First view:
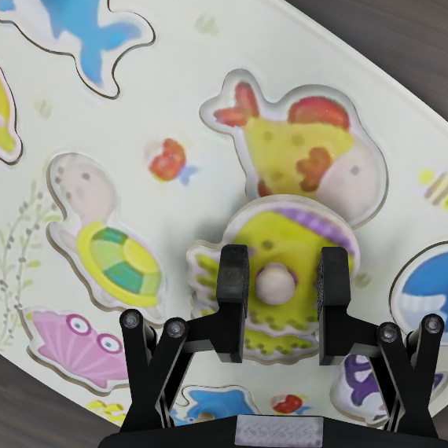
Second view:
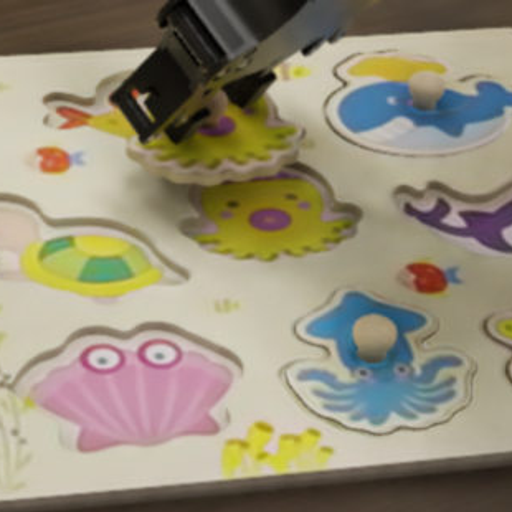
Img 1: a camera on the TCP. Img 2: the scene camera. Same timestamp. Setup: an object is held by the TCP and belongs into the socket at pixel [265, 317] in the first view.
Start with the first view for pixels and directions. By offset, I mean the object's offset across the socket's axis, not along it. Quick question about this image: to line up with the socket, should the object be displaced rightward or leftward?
It should be displaced leftward.

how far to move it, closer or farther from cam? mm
farther, 29.7 mm

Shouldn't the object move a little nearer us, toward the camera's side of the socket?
No

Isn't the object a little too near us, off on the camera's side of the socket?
Yes

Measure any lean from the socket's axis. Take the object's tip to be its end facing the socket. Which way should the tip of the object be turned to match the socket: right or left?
Left

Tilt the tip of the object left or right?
Left

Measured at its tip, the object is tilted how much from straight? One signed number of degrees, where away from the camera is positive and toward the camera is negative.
-3°
